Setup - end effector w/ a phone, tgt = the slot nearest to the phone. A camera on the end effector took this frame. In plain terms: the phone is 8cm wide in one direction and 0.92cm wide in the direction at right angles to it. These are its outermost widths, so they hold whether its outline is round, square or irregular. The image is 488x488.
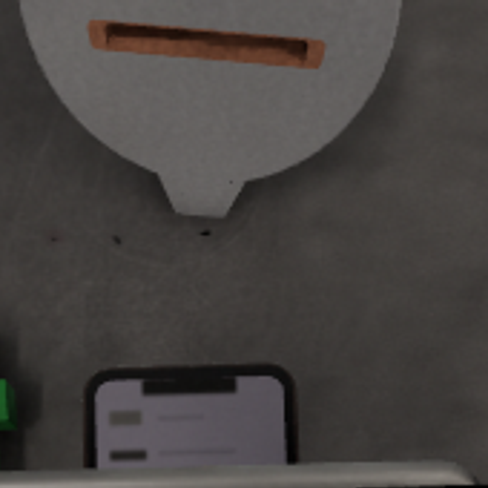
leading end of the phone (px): [188, 368]
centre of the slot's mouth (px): [206, 44]
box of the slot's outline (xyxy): [106, 24, 308, 65]
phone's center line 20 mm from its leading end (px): [190, 420]
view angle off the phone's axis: 66 degrees
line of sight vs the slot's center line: 43 degrees
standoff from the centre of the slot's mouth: 134 mm
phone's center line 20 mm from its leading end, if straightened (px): [183, 420]
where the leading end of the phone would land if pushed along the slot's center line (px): [220, 28]
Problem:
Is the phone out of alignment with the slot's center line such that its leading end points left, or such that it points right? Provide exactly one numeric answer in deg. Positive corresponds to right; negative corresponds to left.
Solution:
-7
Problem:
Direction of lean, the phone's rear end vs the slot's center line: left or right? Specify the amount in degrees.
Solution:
7 degrees right
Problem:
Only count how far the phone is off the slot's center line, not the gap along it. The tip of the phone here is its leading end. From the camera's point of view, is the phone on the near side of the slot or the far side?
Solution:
The near side.
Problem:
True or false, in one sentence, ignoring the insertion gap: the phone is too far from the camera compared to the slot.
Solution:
False, it is not too far from the camera.
